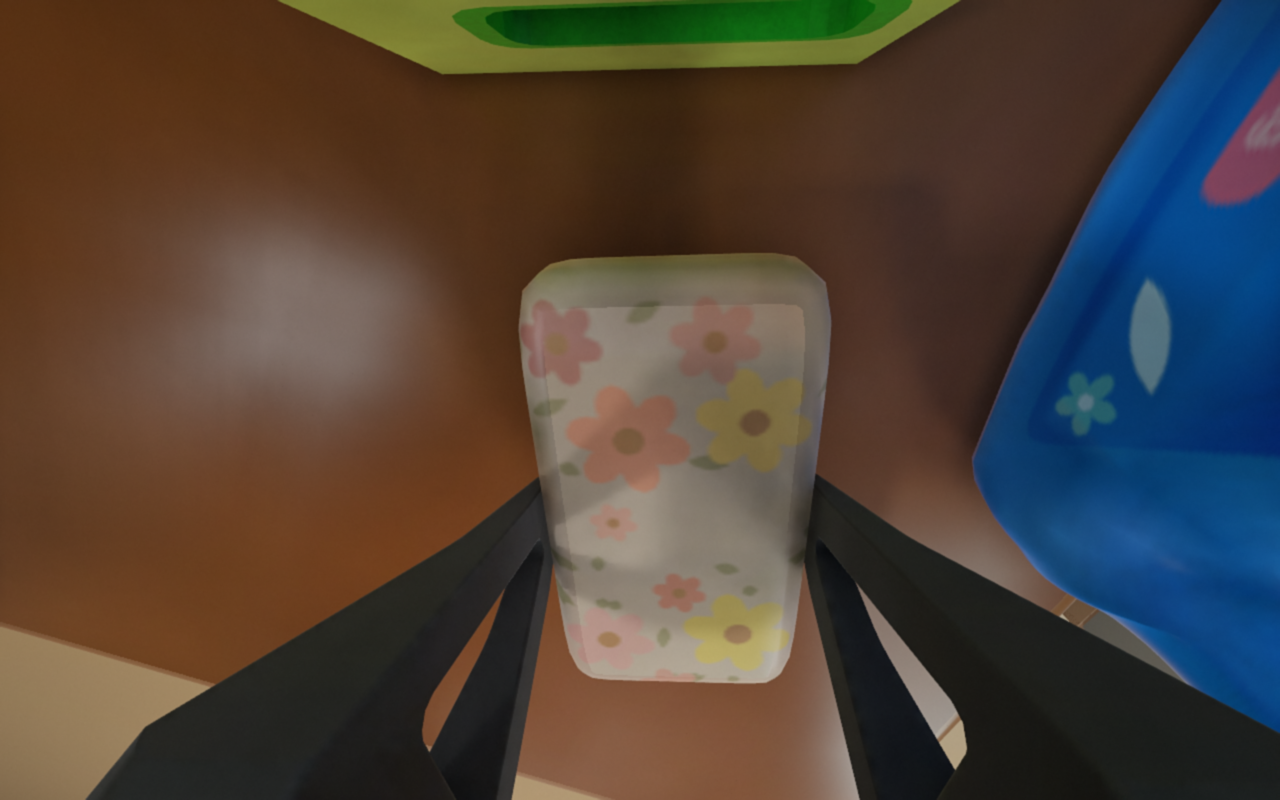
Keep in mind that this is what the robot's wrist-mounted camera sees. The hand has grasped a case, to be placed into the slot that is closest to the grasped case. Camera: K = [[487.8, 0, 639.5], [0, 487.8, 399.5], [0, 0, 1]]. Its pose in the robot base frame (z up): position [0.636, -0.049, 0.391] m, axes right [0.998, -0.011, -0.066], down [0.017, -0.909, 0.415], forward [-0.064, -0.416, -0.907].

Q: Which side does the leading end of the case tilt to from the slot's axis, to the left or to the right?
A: left
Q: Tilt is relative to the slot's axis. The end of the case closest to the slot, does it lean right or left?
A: It leans left.
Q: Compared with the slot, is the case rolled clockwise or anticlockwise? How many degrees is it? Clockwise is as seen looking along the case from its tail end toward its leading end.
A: clockwise, 1°
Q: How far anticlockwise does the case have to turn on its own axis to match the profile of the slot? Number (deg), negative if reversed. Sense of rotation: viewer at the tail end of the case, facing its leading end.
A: 1
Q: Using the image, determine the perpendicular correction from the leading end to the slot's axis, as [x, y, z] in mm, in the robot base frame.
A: [0.5, 0.0, -4.9]
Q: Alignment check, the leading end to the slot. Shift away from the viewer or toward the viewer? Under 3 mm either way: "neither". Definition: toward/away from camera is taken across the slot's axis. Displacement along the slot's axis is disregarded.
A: away
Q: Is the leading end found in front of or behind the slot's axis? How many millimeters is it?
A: in front, 4.9 mm
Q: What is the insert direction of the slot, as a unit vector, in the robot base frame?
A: [0.00, 1.00, 0.00]
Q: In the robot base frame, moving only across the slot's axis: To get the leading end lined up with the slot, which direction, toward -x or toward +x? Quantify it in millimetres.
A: +x, 0.5 mm
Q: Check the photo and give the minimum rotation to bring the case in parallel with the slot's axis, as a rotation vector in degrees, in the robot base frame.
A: [-1, 0, -2]
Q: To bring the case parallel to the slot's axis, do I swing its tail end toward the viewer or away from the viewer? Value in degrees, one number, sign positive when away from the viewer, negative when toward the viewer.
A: -1
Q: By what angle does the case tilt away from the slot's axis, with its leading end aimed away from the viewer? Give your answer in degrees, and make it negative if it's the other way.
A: -1
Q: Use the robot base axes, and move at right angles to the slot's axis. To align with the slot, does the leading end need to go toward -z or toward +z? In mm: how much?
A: -z, 4.9 mm
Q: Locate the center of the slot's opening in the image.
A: (675, 25)
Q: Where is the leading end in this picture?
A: (669, 258)
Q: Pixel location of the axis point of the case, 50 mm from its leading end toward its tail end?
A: (674, 484)
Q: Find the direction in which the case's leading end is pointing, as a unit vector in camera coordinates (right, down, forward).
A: [-0.05, -0.90, -0.43]
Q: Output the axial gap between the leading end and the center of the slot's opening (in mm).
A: 35.9 mm
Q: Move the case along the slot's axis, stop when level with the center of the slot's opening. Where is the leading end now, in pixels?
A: (672, 16)
